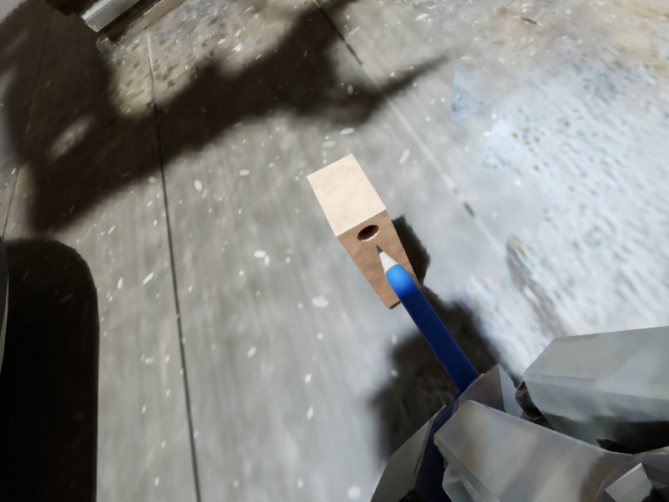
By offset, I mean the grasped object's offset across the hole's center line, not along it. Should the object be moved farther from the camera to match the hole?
No

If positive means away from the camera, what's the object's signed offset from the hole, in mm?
+9.7 mm

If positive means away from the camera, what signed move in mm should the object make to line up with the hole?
-9.7 mm

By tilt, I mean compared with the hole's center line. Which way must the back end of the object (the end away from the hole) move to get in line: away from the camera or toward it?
Toward it

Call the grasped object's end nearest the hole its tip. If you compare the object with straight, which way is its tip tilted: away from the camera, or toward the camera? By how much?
Toward the camera, 2.0 degrees

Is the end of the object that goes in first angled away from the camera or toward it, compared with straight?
toward

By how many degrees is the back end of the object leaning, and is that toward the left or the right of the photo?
4.2°, toward the right.

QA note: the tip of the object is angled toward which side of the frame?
Left

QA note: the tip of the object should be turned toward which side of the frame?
Right
